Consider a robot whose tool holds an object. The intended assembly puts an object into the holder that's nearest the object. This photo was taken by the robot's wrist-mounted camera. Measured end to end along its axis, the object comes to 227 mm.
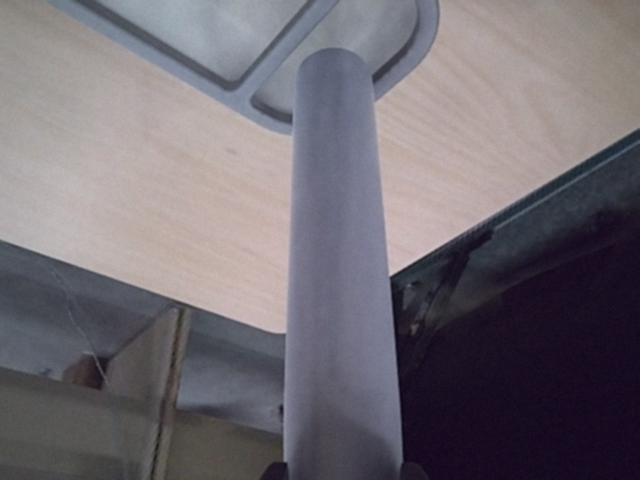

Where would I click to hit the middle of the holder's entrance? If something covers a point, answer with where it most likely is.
[338, 65]
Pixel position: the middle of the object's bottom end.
[333, 78]
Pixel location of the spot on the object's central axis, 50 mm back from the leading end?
[336, 196]
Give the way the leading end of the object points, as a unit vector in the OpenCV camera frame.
[0.00, -0.80, 0.59]
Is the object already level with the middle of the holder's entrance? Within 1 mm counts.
no
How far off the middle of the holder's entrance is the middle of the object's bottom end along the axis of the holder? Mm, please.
3.9 mm
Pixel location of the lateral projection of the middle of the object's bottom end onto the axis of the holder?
[338, 72]
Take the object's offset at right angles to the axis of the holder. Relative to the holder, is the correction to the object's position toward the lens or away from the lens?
Toward the lens
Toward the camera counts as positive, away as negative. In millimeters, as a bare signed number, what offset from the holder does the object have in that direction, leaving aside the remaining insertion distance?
-2.0
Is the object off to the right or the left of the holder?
It's off to the left.
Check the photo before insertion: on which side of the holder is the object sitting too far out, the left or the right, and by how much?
The left, 1.6 mm
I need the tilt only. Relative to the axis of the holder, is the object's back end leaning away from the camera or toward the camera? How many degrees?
toward, 0.9°
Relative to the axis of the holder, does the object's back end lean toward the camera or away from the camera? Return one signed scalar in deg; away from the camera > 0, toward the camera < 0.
-0.9
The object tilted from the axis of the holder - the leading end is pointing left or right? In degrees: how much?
left, 1.2°
